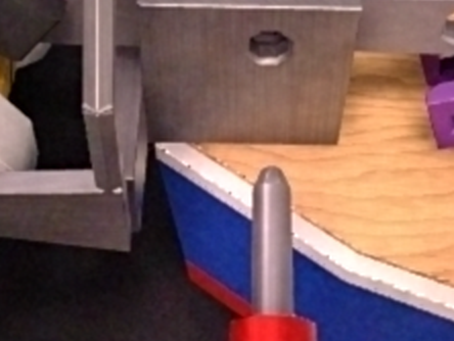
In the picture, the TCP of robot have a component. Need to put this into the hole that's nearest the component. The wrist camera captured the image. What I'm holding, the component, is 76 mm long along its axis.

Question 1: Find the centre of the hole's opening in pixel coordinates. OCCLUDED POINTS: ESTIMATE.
(269,47)
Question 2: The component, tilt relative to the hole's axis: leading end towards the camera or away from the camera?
Towards
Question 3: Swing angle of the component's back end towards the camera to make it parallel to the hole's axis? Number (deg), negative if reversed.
9
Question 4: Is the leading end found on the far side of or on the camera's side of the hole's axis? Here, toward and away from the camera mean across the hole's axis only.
Far side
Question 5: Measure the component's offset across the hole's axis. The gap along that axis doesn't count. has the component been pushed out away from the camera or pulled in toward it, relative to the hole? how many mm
pushed out away from the camera, 3.0 mm
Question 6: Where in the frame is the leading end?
(271,169)
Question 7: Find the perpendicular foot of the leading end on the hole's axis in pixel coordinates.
(271,161)
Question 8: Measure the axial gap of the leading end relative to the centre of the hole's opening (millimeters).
32.1
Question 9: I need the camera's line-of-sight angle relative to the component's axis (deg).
64
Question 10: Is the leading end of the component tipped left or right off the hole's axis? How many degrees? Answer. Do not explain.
1° right
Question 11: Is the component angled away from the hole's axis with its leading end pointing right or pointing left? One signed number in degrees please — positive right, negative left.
1
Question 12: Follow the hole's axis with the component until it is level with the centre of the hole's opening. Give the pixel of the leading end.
(269,56)
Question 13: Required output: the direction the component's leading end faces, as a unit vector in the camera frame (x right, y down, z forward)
[0.02, -0.85, 0.53]
